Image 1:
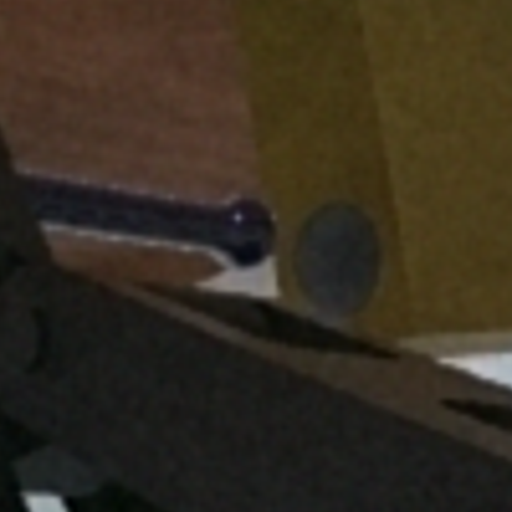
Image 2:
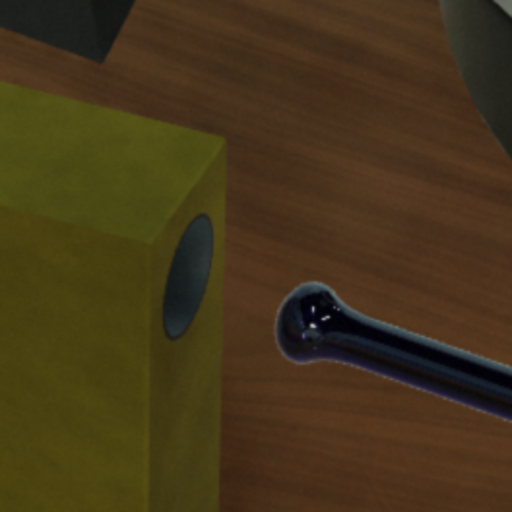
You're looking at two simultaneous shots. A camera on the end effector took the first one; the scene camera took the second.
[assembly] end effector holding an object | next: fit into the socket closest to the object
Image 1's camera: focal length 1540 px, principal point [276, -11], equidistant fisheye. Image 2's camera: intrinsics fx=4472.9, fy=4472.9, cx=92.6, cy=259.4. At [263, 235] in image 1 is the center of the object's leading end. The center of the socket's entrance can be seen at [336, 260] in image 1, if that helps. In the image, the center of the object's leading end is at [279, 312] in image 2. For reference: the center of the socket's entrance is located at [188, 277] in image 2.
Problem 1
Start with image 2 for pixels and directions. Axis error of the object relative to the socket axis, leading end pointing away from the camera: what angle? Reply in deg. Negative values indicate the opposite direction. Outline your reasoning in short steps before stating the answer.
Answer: Leading end at [279, 312]
20 mm back along its center line: [431, 366]
If it were straight, that would be at [434, 353]
The difference has a component of 1.0 px away from the camera
At about 2.09 px/mm, that's 1.0 / 2.09 = 0.5 mm
Its tail end leans asin(0.5 / 20) = 1° that way, so its leading end points toward the camera
Answer: -1

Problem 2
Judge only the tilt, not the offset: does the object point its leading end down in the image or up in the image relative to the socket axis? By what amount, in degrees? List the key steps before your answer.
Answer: Leading end at [279, 312]
20 mm back along its center line: [431, 366]
If it were straight, that would be at [434, 353]
The difference has a component of 12.9 px down in the image
At about 8.34 px/mm, that's 12.9 / 8.34 = 1.5 mm
Its tail end leans asin(1.5 / 20) = 4° that way, so its leading end points up in the image
Answer: 4 degrees up

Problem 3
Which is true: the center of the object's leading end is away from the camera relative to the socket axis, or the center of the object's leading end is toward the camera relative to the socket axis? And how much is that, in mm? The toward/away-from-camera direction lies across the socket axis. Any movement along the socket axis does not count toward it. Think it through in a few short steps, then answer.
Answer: Image 2: leading end at [279, 312], socket at [188, 277]
Image 1: leading end at [263, 235], socket at [336, 260]
Let g be the gap along the axis, d the offset away from image 2's camera, and s the offset downward in image 2
s ≈ 1.4 mm
In image 2 it looks 11.8 mm out along the axis: 0.95 g + 0.3 d = 11.8
In image 1 it looks 9.8 mm out along the axis: 0.66 g + 0.68 d - 0.32 s = 9.8
Solving: g = 11.0 mm, d = 4.3 mm
Answer: 4.3 mm away

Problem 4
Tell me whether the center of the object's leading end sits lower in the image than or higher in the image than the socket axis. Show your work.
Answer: Leading end at [279, 312], socket at [188, 277]
Gap along the axis ≈ 11.0 mm
Pushed straight in, it lands at [196, 290]
Its miss has a component of 11.1 px down in the image
Scale that way ≈ 8.22 px/mm
Offset = 11.1 / 8.22 = 1.4 mm
Answer: lower
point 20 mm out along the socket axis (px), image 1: [233, 258]
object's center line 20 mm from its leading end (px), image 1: [153, 218]
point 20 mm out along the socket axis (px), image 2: [342, 317]
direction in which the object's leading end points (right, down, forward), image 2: [-0.90, -0.32, 0.30]
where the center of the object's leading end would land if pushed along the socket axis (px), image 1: [318, 237]

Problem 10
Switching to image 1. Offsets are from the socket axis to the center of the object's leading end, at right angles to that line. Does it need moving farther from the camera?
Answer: No.

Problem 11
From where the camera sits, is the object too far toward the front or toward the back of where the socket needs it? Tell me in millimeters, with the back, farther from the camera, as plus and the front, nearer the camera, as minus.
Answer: +3.4 mm
